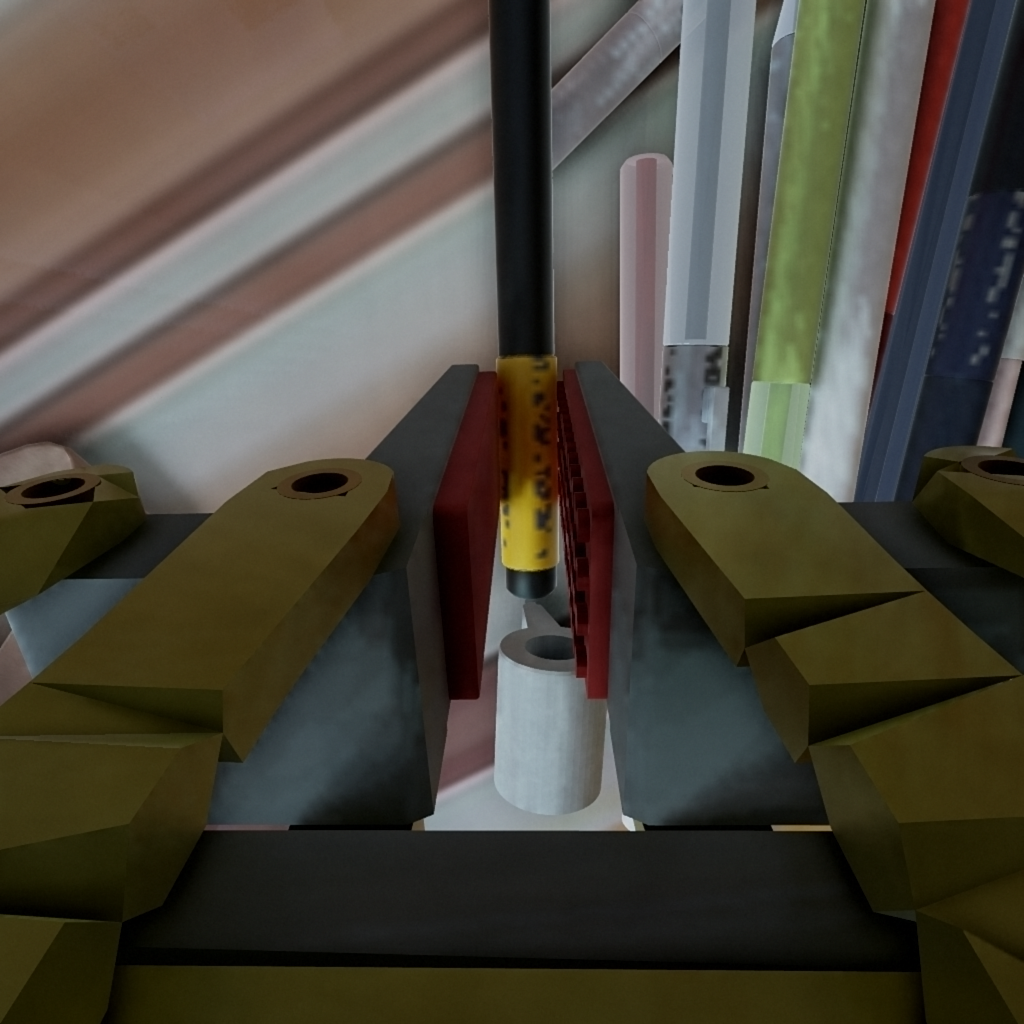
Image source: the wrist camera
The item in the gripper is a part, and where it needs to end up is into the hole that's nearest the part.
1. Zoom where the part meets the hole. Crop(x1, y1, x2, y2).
crop(280, 360, 670, 750)
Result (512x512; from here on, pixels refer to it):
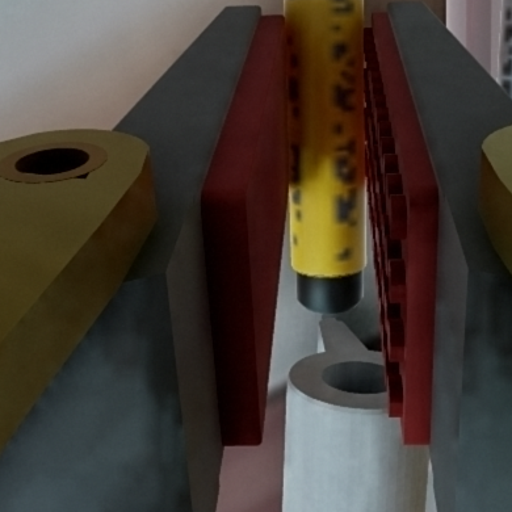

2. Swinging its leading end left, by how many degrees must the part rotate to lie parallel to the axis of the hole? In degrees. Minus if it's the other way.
+4

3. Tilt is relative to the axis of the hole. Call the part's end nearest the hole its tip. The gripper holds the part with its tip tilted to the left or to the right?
The tip is tilted to the right.

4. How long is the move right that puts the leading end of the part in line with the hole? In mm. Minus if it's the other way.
+4.7

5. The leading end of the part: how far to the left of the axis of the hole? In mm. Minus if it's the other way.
+4.7

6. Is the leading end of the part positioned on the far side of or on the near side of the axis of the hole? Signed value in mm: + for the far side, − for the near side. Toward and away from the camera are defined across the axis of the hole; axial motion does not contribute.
+0.4

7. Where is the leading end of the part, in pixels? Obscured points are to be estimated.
[329, 304]

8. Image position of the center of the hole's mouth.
[360, 376]

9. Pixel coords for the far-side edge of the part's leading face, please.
[330, 294]

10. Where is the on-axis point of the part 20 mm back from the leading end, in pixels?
[326, 158]

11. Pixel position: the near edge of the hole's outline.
[360, 394]

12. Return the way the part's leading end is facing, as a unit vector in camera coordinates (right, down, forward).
[0.03, 0.98, 0.21]

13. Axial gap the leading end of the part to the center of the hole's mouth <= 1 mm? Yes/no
no

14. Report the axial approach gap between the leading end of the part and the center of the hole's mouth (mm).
9.9

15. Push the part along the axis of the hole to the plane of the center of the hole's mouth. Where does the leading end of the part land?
[326, 373]

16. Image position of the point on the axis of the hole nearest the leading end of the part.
[364, 308]
